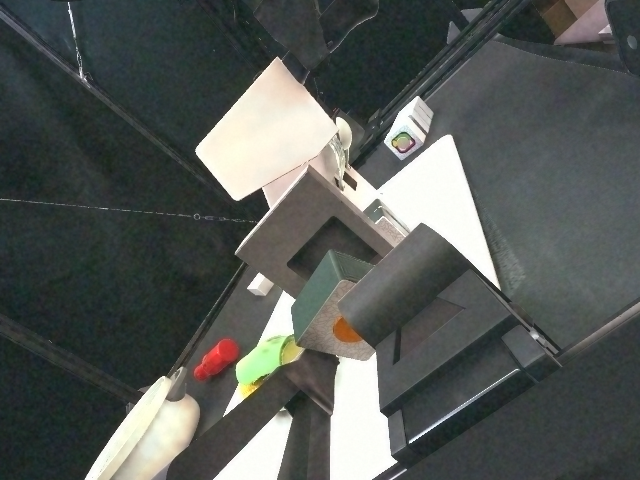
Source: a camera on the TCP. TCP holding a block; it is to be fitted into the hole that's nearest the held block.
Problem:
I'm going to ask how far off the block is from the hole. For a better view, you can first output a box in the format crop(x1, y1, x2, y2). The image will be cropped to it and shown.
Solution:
crop(220, 150, 420, 350)
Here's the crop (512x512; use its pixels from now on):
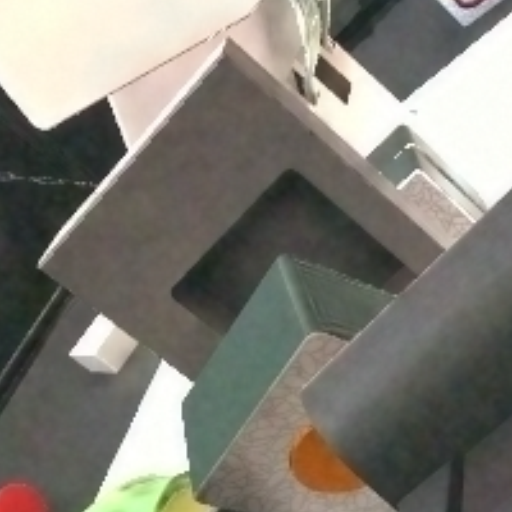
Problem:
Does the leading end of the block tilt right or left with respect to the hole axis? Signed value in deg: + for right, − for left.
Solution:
-11
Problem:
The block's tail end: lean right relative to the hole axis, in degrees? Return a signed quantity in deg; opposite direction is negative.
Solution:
11
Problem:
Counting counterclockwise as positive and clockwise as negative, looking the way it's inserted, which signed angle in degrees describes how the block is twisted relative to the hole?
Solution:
12°
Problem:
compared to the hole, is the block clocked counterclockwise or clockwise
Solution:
counterclockwise
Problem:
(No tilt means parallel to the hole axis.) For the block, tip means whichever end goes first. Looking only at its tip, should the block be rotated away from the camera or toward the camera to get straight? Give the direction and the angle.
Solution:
Away from the camera, 11°
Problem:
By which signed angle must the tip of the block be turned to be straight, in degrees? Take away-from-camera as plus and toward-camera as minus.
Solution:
+11°
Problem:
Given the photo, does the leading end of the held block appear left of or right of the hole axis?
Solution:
Right
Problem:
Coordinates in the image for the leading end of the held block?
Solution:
(313, 358)
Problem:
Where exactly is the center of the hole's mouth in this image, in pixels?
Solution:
(295, 288)
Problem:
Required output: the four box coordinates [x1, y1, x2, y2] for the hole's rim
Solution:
[166, 164, 425, 396]
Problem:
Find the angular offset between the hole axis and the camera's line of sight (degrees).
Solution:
27°
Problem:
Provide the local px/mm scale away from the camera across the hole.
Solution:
4.3
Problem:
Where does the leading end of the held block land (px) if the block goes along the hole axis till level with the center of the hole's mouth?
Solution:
(307, 292)
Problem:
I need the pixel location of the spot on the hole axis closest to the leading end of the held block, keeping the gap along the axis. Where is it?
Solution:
(299, 354)
